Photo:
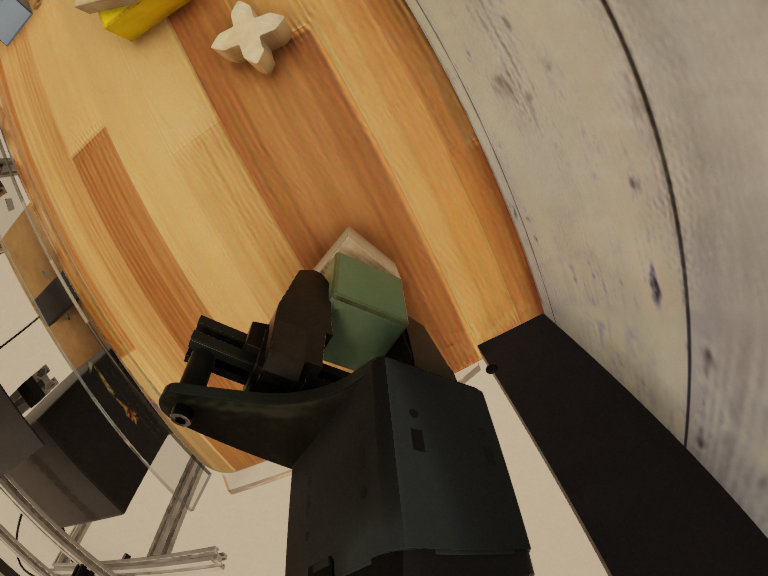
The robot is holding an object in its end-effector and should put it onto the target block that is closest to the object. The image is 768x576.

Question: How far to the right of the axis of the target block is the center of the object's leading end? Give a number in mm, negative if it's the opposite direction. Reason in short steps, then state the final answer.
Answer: Leading end at [353, 292], target block at [353, 284]
Gap along the axis ≈ 8.5 mm
Pushed straight on, it lands at [353, 285]
Its miss has a component of 0.2 px to the right
Scale that way ≈ 2.33 px/mm
Offset = 0.2 / 2.33 = 0.1 mm
=> 0.1
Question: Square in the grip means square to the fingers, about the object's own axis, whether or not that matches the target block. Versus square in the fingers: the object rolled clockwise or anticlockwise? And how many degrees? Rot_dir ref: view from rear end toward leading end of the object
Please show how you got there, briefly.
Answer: Across its leading end, its midline runs from [321, 279] to [384, 304]
Square in the fingers, that would run from [321, 278] to [384, 305]
So it's rolled about 2° anticlockwise
=> anticlockwise, 2 degrees
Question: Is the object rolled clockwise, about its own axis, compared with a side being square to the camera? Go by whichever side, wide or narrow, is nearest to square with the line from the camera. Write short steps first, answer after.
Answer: Across its leading end, its midline runs from [321, 279] to [384, 304]
Square to the camera, that would run from [318, 291] to [388, 292]
So it's rolled about 26° clockwise
=> yes
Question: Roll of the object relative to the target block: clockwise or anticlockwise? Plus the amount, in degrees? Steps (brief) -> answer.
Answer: Across its leading end, its midline runs from [321, 279] to [384, 304]
Matched to the target block, that would run from [325, 273] to [380, 309]
So it's rolled about 13° anticlockwise
=> anticlockwise, 13 degrees
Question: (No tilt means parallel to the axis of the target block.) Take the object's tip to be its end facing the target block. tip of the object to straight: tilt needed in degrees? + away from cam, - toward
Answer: +16°
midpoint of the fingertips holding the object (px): [351, 313]
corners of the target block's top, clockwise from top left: [347, 236], [402, 280], [359, 329], [304, 288]
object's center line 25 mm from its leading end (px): [353, 332]
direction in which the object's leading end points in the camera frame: [-0.06, -0.57, 0.82]
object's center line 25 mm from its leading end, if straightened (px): [353, 315]
